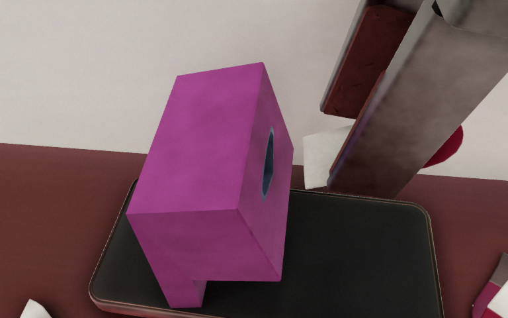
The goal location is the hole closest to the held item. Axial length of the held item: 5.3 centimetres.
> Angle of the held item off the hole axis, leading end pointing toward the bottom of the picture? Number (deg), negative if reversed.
7
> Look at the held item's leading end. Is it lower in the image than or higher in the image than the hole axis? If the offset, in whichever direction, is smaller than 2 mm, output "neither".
neither
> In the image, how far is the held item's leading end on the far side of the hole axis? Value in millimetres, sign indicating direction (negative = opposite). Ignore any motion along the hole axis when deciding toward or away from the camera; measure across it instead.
0.1
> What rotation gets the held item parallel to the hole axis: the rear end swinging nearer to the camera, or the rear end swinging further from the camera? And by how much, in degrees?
0°
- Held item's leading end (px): (304, 163)
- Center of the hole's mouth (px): (269, 164)
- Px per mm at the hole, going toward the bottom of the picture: 2.7
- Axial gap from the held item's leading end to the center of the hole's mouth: 13.4 mm
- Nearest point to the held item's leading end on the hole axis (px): (304, 162)
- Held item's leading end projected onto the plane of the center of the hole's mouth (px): (269, 165)
